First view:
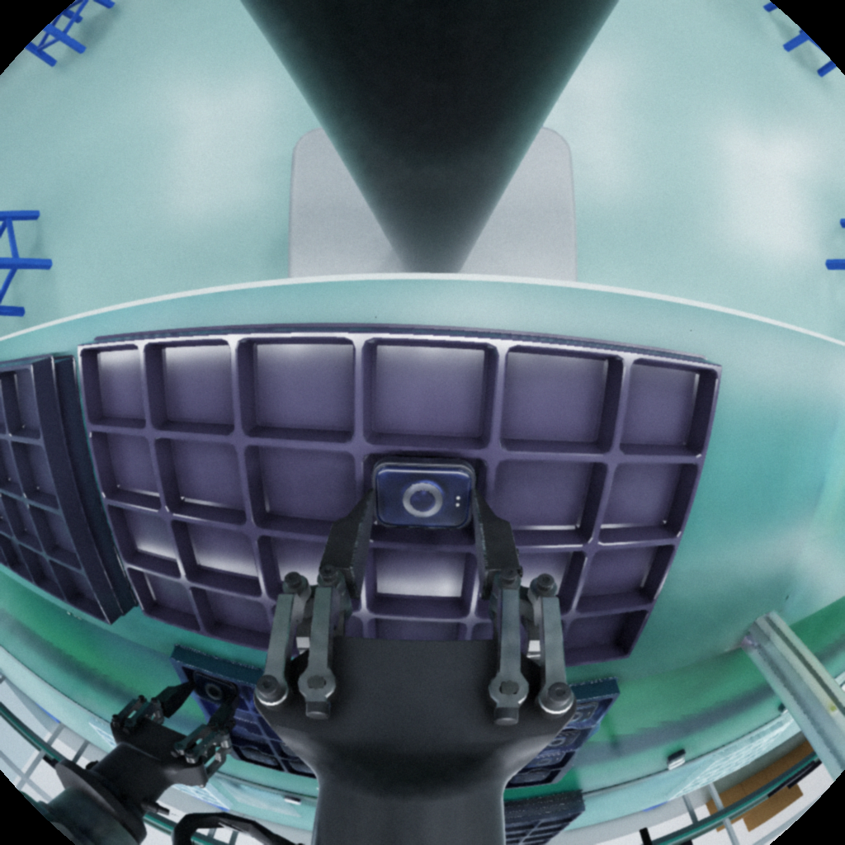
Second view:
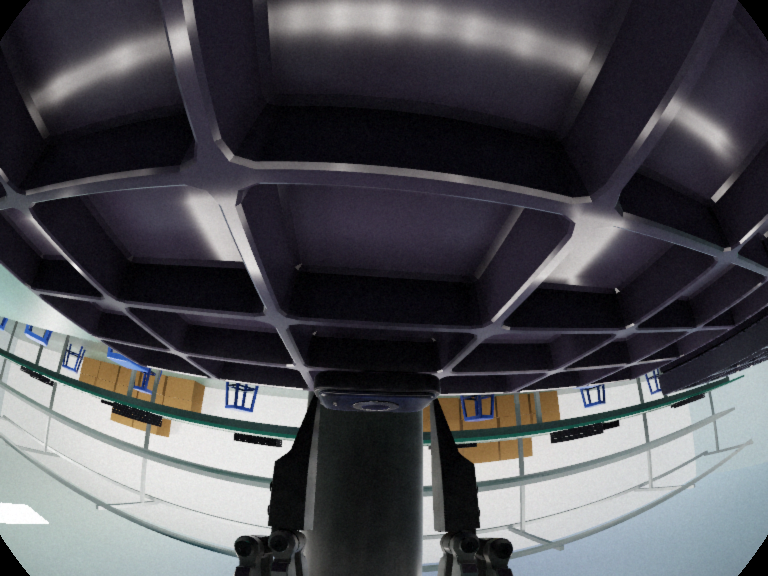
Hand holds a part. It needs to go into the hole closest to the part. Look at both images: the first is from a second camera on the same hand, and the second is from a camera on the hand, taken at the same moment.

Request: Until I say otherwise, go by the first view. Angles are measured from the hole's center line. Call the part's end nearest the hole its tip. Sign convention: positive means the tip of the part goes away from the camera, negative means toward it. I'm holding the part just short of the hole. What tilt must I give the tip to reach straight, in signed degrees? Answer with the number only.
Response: 4
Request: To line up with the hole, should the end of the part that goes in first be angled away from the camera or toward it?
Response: away
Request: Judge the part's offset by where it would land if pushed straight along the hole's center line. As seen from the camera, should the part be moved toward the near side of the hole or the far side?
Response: far
